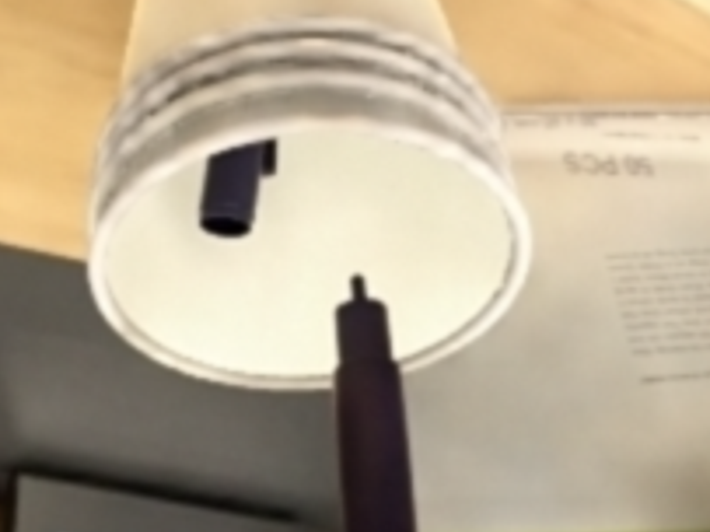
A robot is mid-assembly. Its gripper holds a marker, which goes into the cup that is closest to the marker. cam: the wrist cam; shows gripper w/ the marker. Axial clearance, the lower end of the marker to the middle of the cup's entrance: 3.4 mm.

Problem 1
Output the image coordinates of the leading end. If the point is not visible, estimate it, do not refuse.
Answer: [357, 274]

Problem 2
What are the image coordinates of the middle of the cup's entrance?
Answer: [311, 278]

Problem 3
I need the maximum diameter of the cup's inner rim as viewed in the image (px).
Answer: 410 px

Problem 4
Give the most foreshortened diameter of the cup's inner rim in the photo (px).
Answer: 249 px

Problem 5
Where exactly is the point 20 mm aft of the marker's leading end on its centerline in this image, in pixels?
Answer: [366, 376]

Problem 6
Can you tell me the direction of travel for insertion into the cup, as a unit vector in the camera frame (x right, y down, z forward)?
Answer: [-0.03, -0.88, 0.47]

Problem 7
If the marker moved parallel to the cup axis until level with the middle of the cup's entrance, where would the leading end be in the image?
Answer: [355, 259]

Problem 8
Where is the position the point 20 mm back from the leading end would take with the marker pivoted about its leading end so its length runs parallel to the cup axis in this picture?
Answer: [368, 372]

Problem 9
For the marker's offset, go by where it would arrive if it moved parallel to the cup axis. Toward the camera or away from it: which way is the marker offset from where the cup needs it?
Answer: Toward

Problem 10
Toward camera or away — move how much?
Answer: 4.1 mm away from the camera.

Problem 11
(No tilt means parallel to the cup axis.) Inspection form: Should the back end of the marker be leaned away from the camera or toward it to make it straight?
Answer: The back end should be leaned 4° toward the camera.
